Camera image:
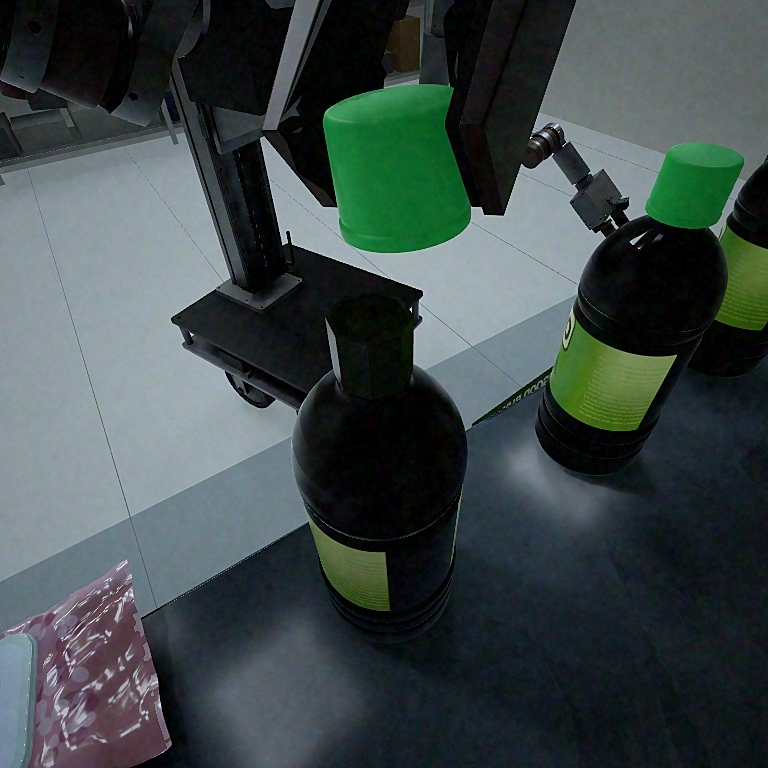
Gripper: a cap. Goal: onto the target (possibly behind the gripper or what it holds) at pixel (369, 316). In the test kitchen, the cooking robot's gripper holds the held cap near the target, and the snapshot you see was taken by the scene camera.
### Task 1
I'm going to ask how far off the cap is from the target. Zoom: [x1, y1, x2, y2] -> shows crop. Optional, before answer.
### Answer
[220, 30, 670, 480]
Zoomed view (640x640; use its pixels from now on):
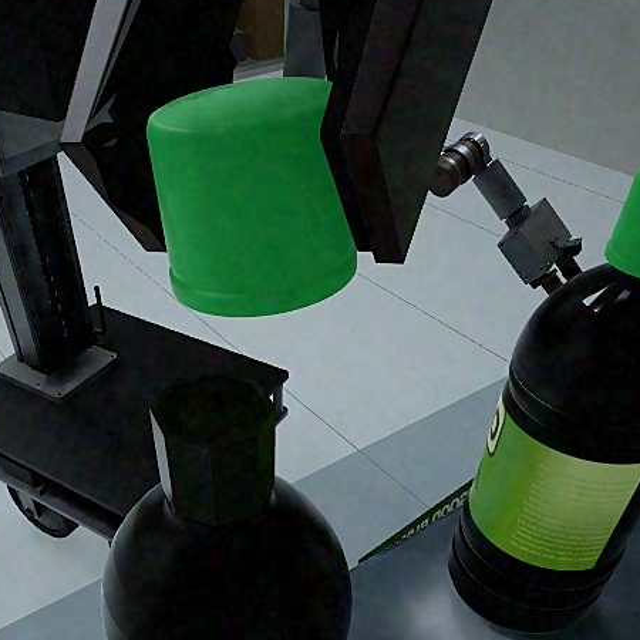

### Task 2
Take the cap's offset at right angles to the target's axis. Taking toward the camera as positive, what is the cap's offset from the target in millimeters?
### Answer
2.7 mm

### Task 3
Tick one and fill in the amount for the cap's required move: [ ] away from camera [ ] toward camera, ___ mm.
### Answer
Away from camera, 2.7 mm

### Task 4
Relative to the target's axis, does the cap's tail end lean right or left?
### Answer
left

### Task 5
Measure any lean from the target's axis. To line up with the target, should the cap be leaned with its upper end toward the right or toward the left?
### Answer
Its upper end should be leaned toward the right.

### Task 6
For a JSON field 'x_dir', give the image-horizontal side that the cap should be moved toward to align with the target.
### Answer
left

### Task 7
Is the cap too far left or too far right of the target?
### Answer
right

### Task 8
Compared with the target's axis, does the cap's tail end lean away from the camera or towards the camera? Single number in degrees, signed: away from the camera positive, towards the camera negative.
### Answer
4
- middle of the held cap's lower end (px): (263, 274)
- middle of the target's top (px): (212, 407)
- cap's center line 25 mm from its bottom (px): (244, 101)
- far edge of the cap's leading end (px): (259, 239)
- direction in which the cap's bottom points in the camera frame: [0.13, 0.73, 0.67]
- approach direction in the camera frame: [0.04, 0.69, 0.72]
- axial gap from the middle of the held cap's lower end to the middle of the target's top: 0.0289 m
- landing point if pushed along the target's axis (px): (264, 413)
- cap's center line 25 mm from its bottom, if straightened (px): (262, 102)
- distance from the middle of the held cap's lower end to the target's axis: 0.0104 m
